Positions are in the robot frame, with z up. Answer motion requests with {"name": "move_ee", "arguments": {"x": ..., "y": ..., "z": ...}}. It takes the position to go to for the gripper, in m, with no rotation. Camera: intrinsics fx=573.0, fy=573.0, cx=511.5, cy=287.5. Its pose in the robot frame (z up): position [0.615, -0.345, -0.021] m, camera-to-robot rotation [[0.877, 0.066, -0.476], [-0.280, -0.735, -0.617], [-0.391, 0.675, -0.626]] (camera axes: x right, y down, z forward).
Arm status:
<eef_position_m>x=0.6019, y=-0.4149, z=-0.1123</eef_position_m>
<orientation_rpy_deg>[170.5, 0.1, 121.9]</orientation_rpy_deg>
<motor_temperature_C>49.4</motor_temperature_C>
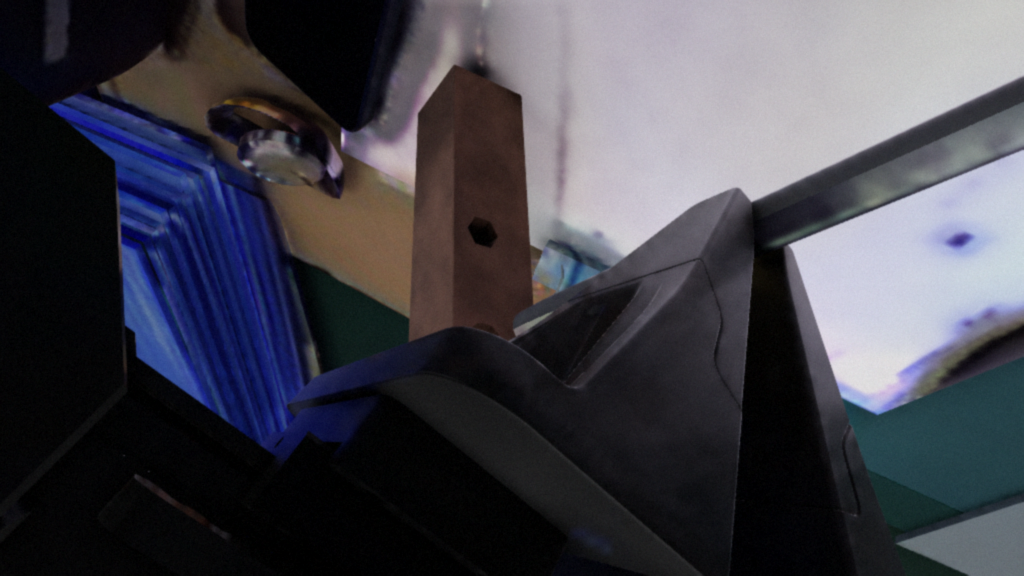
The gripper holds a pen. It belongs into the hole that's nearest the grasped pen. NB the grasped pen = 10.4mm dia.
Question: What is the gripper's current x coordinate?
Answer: 0.6019

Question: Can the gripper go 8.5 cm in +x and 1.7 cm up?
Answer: {"name": "move_ee", "arguments": {"x": 0.6869, "y": -0.4149, "z": -0.0953}}

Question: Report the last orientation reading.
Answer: [170.5, 0.1, 121.9]
